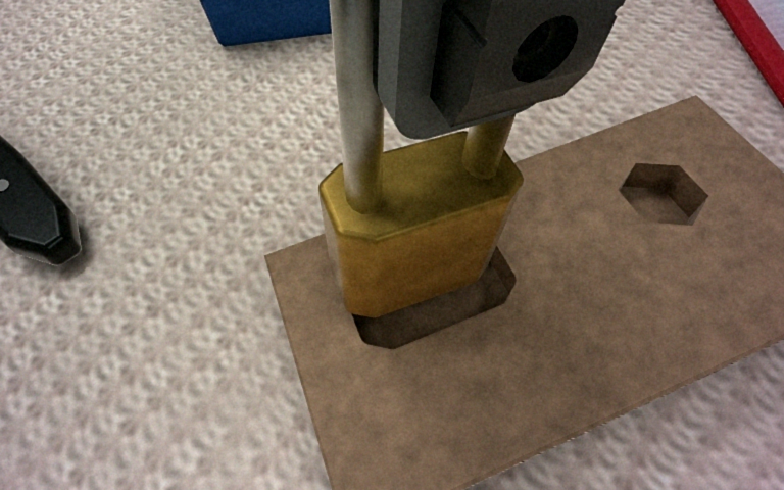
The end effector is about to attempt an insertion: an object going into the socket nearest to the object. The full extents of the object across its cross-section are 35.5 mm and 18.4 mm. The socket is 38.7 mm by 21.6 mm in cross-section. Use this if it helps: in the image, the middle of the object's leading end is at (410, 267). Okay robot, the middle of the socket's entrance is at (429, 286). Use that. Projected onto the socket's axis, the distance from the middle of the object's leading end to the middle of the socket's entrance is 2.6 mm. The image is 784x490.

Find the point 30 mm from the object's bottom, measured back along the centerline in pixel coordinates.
(422, 185)
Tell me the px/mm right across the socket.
4.3
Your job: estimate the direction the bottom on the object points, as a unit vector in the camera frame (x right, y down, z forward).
[-0.03, 0.53, 0.85]
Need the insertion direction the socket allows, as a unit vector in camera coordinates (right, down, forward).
[0.07, 0.50, 0.86]
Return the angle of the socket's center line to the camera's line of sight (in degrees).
25.1°
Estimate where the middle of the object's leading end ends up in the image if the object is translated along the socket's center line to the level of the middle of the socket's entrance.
(411, 272)
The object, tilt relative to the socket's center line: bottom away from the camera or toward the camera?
toward
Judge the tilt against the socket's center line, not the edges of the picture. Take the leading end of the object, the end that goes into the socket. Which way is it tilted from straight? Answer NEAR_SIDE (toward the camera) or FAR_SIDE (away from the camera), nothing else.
NEAR_SIDE
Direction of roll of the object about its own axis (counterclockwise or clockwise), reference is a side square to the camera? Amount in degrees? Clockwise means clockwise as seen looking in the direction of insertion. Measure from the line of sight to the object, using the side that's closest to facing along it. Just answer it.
counterclockwise, 30.0°
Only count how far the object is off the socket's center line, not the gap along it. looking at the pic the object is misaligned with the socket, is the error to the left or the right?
to the left
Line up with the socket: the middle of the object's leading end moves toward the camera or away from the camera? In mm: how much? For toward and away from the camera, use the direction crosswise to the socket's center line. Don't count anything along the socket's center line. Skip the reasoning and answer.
toward, 3.7 mm
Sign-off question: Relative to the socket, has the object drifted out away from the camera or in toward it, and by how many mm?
Out away from the camera, 3.7 mm
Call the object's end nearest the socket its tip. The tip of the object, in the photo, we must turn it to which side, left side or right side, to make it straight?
right
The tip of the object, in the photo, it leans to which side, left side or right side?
left
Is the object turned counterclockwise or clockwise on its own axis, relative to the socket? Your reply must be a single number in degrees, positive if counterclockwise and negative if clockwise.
0.0
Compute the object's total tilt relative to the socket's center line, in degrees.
6.5°
